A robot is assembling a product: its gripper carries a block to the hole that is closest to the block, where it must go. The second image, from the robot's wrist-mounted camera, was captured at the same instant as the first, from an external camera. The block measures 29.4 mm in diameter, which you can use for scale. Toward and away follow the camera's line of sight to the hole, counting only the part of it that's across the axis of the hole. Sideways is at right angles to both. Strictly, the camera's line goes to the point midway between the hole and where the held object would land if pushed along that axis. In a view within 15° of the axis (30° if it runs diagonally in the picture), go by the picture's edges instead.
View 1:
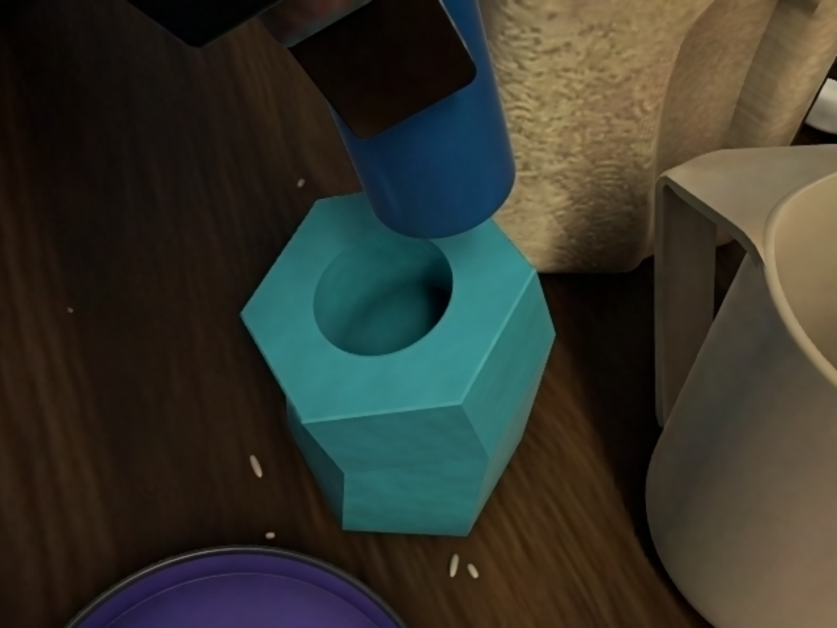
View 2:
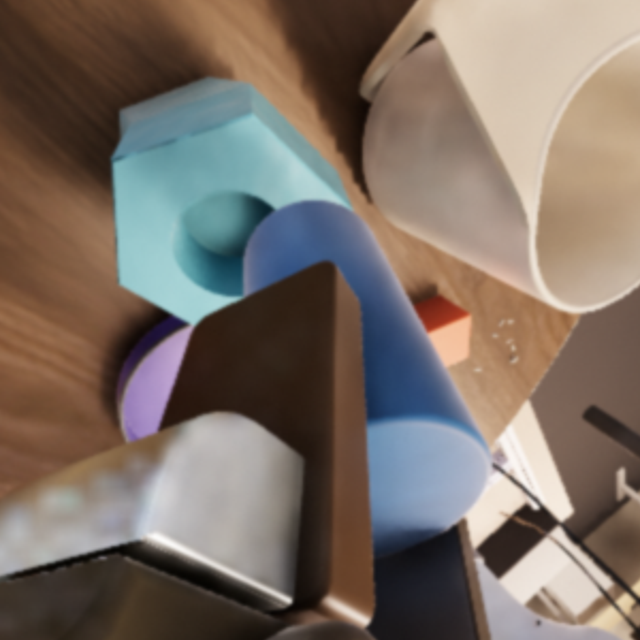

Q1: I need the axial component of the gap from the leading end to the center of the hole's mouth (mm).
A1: 27 mm
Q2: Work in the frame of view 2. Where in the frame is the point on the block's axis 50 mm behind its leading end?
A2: (359, 442)
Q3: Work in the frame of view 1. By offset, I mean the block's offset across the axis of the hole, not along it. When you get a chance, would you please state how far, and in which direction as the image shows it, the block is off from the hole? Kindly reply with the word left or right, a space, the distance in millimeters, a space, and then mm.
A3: right 21 mm
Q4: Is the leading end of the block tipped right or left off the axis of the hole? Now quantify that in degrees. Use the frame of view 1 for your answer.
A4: Left, 3°
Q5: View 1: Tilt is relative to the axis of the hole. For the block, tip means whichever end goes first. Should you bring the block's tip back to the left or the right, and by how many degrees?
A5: The right, 3°
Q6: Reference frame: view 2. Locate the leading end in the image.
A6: (312, 265)
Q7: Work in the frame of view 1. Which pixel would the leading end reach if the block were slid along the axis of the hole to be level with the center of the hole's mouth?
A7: (472, 259)
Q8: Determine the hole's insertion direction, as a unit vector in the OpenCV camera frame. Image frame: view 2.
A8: [-0.17, -0.69, 0.70]
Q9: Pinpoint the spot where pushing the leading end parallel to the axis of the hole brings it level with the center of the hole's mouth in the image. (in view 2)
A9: (300, 209)
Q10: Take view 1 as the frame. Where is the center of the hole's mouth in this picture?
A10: (382, 291)
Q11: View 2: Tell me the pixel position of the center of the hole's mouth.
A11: (233, 248)
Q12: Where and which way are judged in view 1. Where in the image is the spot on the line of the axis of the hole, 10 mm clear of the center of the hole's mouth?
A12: (368, 266)
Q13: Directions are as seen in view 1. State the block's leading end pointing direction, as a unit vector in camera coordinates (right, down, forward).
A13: [0.24, 0.57, 0.79]
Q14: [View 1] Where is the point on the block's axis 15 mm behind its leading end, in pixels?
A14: (424, 127)
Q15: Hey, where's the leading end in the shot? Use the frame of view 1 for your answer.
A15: (442, 182)
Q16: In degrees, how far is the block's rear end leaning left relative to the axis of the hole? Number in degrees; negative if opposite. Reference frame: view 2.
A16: -1
